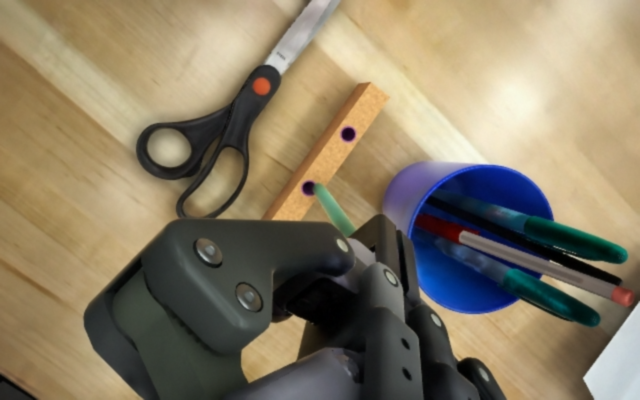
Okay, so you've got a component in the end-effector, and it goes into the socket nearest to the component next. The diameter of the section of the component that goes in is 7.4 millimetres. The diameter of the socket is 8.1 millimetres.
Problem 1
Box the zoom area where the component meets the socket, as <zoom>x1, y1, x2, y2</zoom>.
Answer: <zoom>260, 130, 360, 230</zoom>
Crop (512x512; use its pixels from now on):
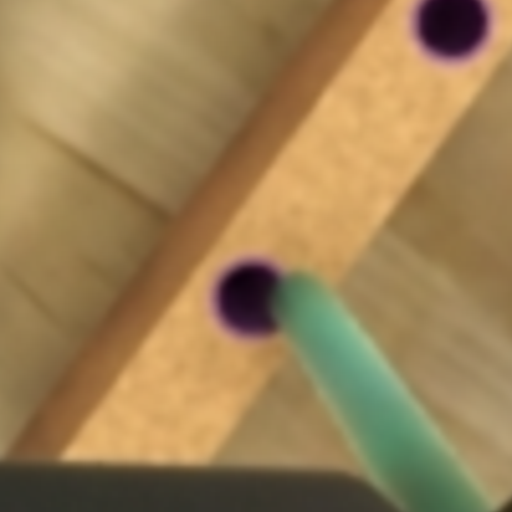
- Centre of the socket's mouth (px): [252, 298]
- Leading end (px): [299, 299]
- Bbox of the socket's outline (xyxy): [218, 264, 285, 332]
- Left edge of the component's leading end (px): [268, 300]
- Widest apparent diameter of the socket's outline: 68 px
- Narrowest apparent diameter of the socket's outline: 66 px
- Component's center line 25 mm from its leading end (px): [327, 340]
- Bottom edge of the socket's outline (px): [252, 332]
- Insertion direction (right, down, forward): [-0.12, -0.19, 0.97]

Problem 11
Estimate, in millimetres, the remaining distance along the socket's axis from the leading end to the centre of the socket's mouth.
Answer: Hard to tell when looking along the axis: about 0 to 25 mm. A side view would settle it.
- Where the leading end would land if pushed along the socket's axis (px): [296, 295]

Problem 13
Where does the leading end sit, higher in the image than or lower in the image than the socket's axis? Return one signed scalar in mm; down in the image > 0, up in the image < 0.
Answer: -0.2

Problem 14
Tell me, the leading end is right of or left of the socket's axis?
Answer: Right

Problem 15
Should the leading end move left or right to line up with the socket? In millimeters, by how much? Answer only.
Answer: Left, 5.3 mm
